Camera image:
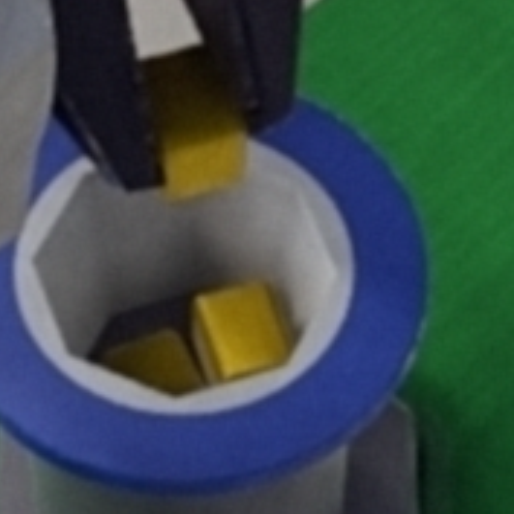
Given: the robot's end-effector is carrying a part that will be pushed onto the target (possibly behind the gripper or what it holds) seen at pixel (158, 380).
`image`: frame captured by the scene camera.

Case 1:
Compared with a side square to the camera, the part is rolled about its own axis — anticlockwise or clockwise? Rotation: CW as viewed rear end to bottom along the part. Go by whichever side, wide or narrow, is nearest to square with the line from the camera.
anticlockwise
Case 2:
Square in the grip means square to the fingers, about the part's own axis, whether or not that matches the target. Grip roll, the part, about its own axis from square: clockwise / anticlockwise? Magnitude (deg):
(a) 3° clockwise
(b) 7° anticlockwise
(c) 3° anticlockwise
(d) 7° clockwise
d
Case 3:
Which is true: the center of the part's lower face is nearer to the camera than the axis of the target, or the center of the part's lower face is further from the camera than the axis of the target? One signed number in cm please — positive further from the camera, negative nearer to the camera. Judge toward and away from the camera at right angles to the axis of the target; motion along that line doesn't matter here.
0.48
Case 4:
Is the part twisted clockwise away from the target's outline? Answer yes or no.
Yes
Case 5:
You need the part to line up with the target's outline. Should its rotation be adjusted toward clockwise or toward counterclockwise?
It should be adjusted toward counterclockwise.
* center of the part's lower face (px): [186, 147]
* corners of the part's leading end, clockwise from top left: [123, 109], [209, 86], [250, 185], [162, 209]
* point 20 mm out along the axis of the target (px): [154, 267]
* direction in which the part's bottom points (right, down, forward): [-0.05, 0.50, 0.86]
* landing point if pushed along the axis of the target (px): [189, 337]
